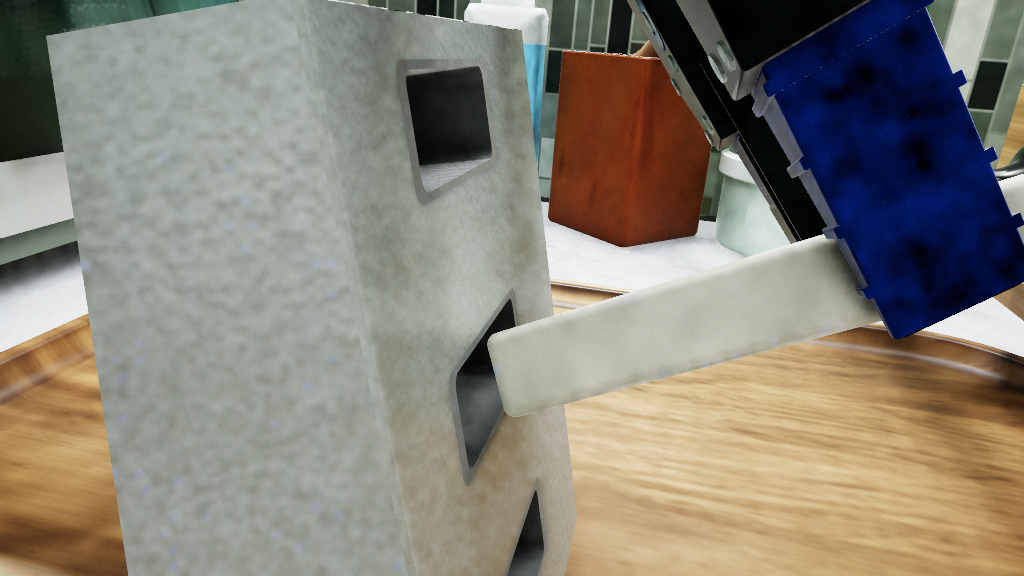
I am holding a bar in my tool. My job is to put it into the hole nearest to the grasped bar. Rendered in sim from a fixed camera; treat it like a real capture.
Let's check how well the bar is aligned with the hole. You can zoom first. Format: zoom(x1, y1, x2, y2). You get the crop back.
zoom(350, 46, 880, 576)
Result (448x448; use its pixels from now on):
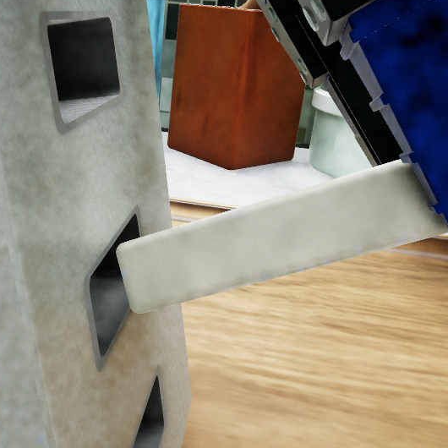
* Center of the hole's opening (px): x=120, y=277
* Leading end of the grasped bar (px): x=147, y=275
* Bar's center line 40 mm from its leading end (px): x=374, y=211
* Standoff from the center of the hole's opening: 5 mm
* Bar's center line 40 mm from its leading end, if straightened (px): x=385, y=271
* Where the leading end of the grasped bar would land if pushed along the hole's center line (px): x=121, y=276
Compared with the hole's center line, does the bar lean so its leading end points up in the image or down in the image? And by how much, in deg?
Down, 14 deg
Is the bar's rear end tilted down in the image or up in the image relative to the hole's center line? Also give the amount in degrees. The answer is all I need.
Up, 14 deg
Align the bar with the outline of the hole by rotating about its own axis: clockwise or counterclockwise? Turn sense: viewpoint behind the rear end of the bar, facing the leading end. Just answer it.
Counterclockwise
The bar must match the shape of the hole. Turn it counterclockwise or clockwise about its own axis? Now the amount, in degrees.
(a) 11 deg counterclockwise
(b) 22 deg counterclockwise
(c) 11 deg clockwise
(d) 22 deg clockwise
b
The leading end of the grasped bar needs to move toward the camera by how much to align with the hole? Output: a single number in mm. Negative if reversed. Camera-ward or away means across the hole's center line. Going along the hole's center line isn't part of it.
0
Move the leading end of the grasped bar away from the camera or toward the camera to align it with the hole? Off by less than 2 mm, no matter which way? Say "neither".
neither
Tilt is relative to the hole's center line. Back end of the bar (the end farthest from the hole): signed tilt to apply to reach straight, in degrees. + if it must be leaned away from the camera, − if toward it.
3°
